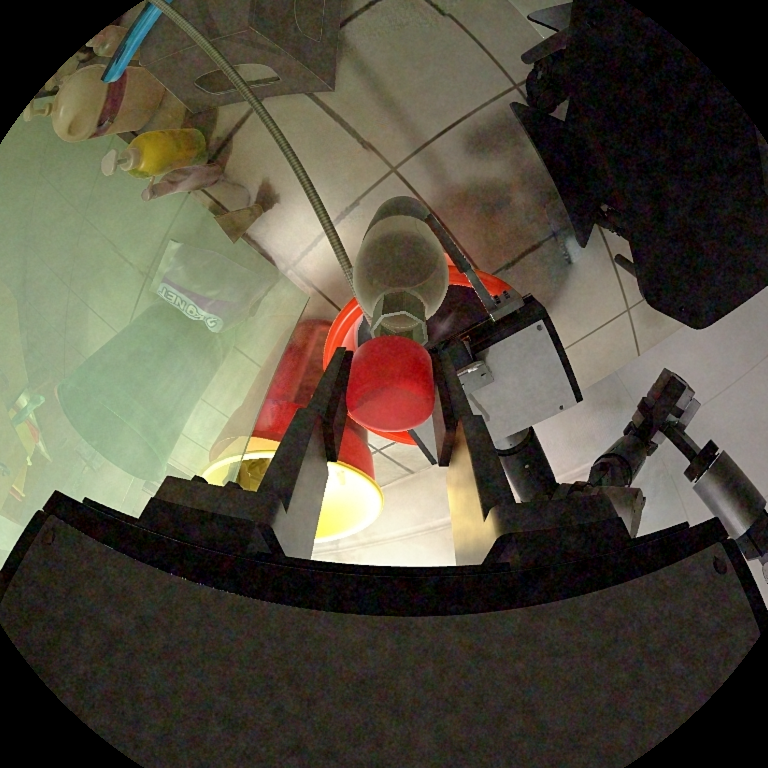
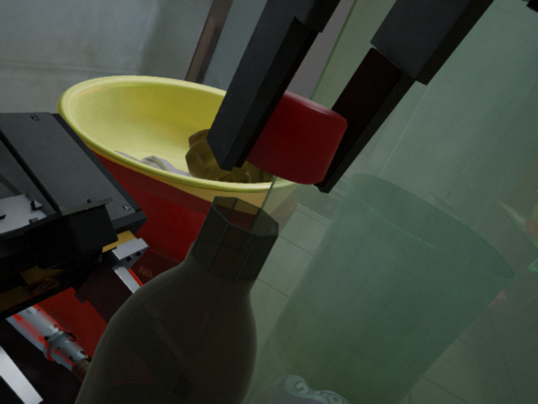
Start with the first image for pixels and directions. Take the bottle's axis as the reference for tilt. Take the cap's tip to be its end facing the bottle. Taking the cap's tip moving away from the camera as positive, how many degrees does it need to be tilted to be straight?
5°
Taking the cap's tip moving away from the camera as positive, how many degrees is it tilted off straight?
-5°
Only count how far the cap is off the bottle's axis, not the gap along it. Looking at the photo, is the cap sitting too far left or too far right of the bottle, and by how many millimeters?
Too far left, 3 mm
